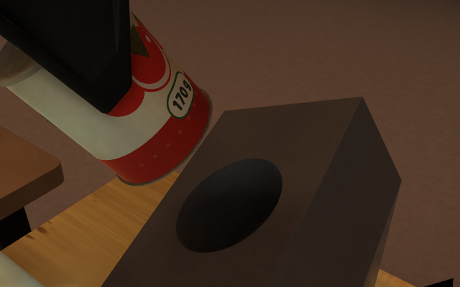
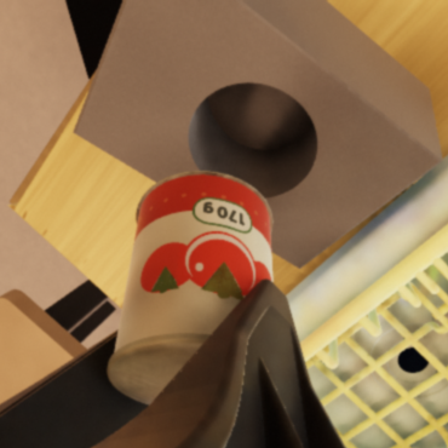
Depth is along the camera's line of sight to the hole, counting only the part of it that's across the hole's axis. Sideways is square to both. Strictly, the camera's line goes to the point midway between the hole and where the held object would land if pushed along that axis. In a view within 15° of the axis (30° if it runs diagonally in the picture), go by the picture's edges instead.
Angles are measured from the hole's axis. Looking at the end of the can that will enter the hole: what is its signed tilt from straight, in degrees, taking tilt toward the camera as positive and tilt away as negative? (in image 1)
-7°
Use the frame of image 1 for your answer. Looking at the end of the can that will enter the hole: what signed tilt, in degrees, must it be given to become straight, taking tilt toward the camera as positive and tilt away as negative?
7°
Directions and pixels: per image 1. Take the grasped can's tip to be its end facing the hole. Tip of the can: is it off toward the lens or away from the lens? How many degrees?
Away from the lens, 7°
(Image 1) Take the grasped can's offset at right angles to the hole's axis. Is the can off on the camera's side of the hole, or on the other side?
the other side
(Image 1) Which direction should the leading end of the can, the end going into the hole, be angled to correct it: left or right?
left
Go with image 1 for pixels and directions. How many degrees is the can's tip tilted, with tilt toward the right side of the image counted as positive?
7°
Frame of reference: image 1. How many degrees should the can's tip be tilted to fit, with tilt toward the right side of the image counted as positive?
-7°
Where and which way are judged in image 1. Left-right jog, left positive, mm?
-3.9 mm
